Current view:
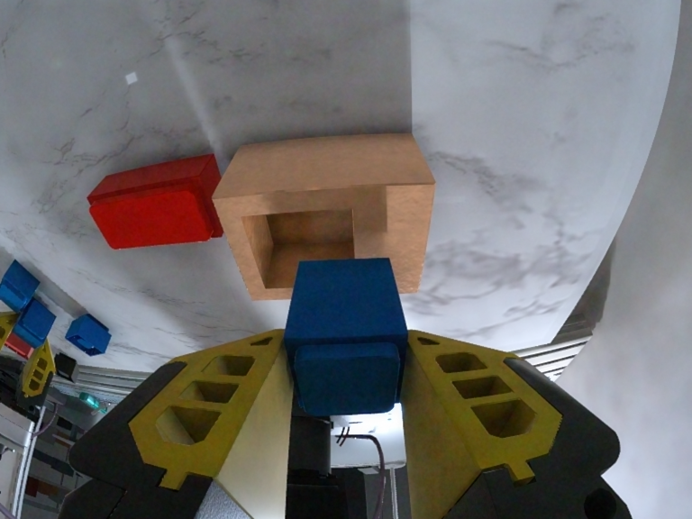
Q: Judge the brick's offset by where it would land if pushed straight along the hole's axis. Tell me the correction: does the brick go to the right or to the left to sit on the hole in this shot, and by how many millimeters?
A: To the left, 15.9 millimeters
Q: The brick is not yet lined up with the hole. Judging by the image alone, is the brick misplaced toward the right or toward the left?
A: Toward the right
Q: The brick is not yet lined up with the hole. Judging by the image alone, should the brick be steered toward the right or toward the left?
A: Toward the left
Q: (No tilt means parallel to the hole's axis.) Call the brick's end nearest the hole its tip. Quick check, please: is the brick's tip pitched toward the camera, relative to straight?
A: No
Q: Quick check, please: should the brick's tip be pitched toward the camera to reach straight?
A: Yes
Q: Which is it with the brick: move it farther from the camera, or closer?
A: Move it closer to the camera, 14.1 mm.
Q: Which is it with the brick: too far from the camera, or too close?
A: Too far from the camera, 14.1 mm.
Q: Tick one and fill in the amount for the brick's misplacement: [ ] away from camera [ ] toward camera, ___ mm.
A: Away from camera, 14.1 mm
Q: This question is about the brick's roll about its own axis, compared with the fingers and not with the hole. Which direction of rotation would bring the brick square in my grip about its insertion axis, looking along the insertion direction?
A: Clockwise
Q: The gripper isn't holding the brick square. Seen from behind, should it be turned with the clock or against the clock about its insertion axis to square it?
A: It should be turned with the clock.
